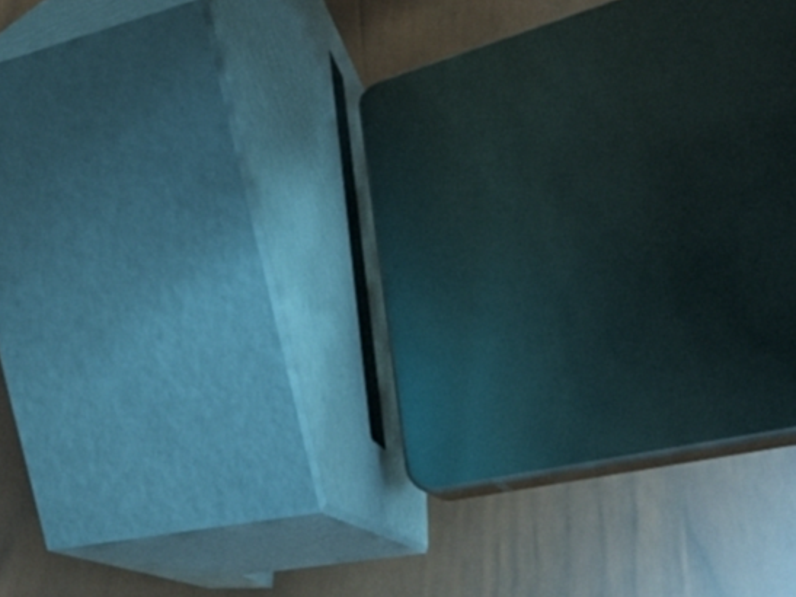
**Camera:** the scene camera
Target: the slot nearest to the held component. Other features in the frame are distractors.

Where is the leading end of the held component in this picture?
(385, 273)

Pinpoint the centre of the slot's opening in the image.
(354, 229)

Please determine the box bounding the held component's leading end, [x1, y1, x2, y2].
[355, 92, 422, 497]

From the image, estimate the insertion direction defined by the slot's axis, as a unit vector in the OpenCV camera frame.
[-0.95, 0.21, 0.24]

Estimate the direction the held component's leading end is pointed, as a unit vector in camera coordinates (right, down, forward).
[-0.92, 0.26, 0.31]

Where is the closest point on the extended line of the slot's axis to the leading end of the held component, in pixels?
(379, 223)

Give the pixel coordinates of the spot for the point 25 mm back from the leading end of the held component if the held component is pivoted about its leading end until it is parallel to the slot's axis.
(529, 242)

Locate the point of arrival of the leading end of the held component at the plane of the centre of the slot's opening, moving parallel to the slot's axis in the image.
(359, 278)

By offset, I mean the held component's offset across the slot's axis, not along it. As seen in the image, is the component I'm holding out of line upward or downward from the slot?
downward

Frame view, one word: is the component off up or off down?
down

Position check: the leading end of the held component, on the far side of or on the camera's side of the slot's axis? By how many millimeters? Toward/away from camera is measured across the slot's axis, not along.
5.1 mm to the camera's side

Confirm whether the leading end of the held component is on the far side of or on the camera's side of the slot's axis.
camera's side

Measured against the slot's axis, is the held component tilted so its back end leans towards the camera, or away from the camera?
towards

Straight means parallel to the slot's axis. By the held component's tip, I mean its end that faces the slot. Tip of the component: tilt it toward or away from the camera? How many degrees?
Toward, 4.2°

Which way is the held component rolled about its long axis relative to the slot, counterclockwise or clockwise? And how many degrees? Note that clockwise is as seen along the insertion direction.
1.4° clockwise
